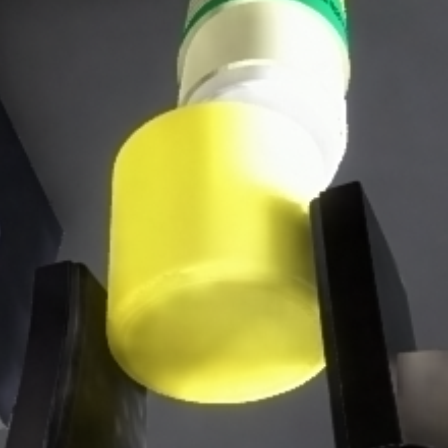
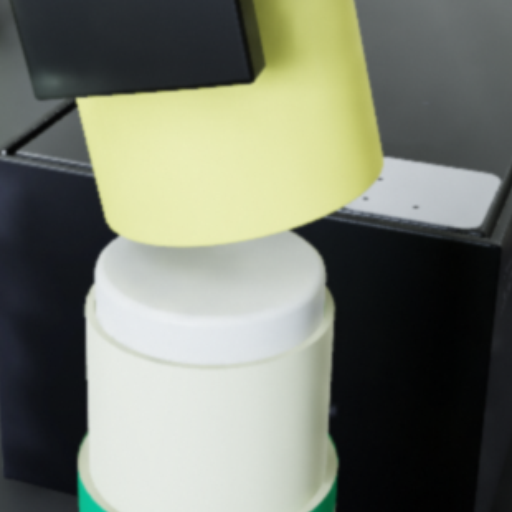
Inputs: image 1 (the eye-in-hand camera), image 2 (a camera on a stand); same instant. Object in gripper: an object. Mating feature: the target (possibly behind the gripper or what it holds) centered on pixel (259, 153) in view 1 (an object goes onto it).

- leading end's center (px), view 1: x=218, y=178
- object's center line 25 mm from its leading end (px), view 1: x=224, y=317
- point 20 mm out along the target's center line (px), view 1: x=255, y=233
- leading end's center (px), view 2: x=243, y=184
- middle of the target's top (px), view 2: x=210, y=261
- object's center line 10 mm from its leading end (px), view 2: x=225, y=98
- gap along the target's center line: 7 mm
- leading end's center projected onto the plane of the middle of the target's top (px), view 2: x=242, y=242
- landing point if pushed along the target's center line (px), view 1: x=221, y=152
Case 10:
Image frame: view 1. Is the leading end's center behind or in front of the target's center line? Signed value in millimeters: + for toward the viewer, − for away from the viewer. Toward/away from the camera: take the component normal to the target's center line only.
0
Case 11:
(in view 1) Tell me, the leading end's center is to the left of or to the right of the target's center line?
left
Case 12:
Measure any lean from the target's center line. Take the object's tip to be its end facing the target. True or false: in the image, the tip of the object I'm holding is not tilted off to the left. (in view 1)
False
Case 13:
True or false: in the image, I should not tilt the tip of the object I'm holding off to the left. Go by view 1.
True
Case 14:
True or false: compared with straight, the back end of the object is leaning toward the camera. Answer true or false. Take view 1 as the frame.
false
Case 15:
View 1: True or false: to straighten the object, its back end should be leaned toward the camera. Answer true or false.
true
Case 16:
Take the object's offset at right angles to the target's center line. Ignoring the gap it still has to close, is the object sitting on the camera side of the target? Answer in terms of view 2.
No
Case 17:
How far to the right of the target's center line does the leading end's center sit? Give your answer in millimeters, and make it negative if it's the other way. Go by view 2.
+3
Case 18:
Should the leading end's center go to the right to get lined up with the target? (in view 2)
no
